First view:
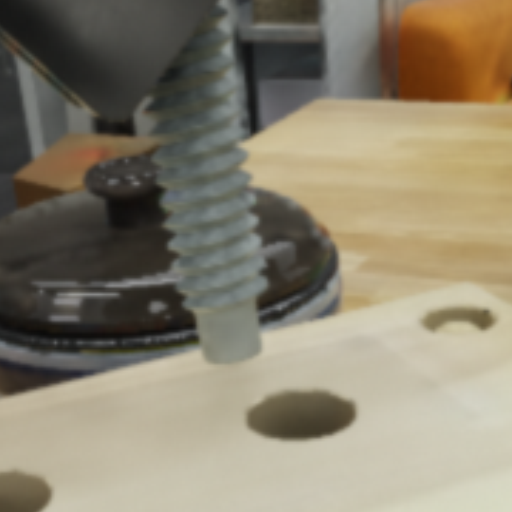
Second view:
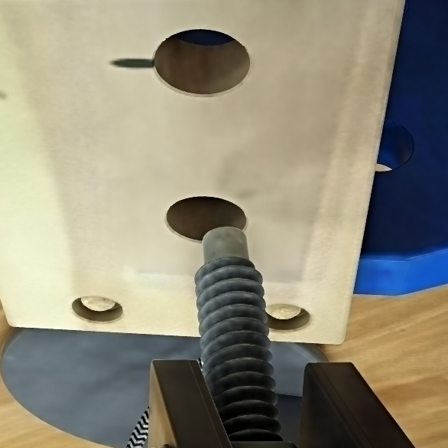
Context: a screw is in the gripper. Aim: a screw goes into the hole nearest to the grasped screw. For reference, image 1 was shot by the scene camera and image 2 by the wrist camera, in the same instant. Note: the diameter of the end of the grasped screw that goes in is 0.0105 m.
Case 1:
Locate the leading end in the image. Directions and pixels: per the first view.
(233, 356)

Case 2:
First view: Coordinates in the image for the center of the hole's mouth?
(300, 413)

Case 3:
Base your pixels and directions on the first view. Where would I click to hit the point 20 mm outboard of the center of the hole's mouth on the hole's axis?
(291, 258)

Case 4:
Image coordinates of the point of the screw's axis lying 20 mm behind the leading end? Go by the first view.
(205, 187)

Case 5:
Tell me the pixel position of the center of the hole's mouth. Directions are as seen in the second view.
(206, 220)

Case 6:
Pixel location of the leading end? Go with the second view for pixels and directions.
(223, 237)

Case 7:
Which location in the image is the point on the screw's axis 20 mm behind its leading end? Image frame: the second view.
(234, 341)

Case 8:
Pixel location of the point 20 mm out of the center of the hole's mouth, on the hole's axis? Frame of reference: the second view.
(198, 318)

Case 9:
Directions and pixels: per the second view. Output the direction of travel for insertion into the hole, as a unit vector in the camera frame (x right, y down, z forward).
[0.12, -0.86, 0.49]

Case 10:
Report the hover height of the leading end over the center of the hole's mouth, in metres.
0.008

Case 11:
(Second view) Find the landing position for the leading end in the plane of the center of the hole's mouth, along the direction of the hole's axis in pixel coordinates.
(226, 198)

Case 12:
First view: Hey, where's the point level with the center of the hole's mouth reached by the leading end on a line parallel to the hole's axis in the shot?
(239, 416)

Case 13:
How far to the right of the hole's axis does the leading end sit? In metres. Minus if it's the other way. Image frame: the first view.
-0.008

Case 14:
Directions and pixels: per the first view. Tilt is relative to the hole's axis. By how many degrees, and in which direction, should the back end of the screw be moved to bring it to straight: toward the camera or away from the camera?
7°, toward the camera

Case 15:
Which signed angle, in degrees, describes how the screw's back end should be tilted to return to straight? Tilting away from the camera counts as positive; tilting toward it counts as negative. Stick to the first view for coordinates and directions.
-7°

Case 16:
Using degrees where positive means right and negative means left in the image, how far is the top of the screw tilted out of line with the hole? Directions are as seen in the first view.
-4°
